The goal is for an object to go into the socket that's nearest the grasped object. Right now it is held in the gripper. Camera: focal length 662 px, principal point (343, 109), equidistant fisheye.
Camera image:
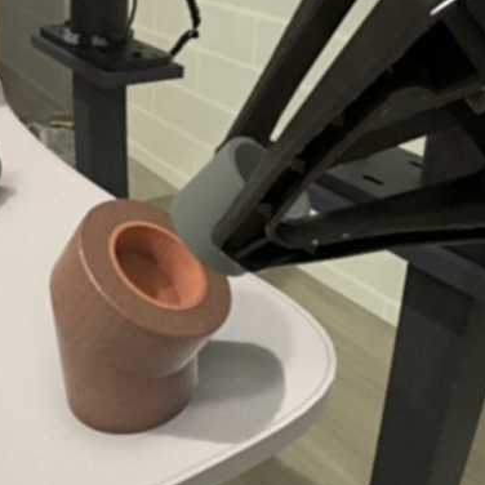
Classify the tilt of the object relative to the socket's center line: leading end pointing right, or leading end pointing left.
Left

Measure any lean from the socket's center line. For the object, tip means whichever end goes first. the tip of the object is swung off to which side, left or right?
left

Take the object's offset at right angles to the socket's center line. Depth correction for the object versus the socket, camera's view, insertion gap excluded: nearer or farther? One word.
farther

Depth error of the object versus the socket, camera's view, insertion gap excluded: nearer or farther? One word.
nearer

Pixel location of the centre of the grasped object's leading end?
(212, 233)

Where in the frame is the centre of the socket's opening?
(158, 263)

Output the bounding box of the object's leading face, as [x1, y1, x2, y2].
[169, 191, 252, 277]

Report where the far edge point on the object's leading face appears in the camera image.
(228, 211)

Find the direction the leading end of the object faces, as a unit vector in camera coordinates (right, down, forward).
[-0.70, 0.65, 0.30]

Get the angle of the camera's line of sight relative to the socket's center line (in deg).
50.9°

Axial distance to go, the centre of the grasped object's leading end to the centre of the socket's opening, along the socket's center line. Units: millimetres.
32.3 mm

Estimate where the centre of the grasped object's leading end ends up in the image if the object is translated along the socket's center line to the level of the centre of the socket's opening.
(151, 307)

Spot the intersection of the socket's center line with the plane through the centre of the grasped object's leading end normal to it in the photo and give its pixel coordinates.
(216, 190)
